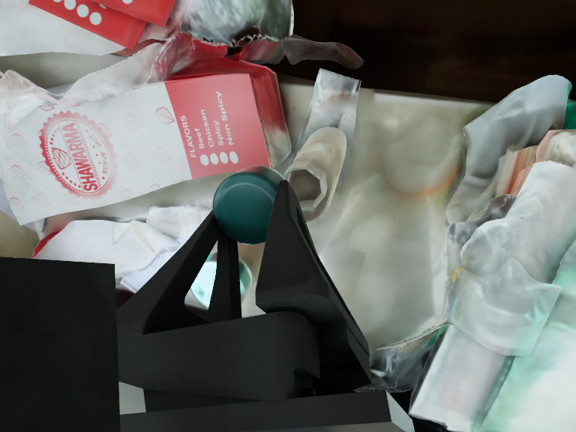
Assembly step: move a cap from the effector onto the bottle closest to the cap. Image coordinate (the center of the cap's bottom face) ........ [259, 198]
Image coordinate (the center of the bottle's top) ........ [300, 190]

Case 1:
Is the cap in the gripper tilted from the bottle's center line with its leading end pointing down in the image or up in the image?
down

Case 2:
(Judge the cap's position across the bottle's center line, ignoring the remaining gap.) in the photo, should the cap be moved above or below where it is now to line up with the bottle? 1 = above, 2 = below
2

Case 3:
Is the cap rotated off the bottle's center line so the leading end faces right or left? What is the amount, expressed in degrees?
left, 2°

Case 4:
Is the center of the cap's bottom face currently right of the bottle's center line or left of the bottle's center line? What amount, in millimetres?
left, 16.3 mm

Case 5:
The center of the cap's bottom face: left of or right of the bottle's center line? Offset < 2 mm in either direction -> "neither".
left
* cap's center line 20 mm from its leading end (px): [248, 209]
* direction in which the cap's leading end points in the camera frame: [0.19, -0.31, 0.93]
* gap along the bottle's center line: 29.7 mm
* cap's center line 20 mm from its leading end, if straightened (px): [247, 211]
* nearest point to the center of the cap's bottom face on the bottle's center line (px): [289, 206]
